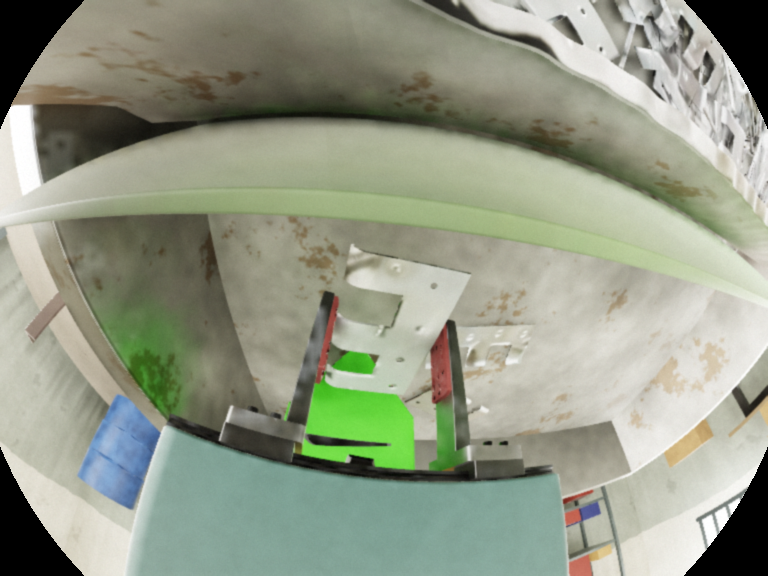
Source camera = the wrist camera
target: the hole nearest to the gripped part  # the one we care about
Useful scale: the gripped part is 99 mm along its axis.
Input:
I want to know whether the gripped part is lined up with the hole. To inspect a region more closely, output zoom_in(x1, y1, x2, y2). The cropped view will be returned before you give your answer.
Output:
zoom_in(210, 190, 490, 470)
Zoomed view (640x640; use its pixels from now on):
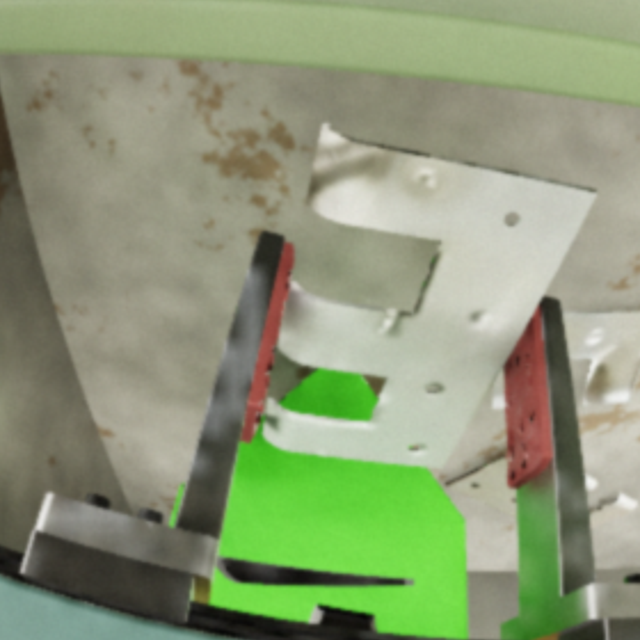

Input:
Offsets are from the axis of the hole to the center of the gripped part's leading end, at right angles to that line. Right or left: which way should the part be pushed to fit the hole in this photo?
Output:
It should be pushed to the left.

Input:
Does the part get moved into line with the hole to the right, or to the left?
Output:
left

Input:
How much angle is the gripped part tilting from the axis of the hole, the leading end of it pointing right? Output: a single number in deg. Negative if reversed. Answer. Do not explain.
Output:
-8

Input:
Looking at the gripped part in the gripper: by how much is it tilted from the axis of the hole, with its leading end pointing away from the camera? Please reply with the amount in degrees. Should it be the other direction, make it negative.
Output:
2

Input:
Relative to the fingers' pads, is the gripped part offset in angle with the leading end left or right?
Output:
right

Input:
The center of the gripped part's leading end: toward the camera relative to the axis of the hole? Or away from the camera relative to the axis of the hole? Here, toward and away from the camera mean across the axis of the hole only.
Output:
away

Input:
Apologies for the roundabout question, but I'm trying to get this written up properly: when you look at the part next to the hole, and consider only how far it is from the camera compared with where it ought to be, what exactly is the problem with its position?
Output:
It's too far from the camera

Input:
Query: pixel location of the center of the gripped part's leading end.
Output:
(353, 456)

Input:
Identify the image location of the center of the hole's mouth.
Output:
(312, 581)

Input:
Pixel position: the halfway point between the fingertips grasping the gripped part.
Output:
(406, 293)

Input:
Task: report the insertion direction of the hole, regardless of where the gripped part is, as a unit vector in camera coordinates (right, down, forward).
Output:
[-0.12, 0.80, 0.58]

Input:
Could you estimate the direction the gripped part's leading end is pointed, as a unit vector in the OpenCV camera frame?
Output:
[-0.25, 0.76, 0.60]

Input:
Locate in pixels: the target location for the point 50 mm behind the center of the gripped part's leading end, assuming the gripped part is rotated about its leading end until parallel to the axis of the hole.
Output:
(368, 333)
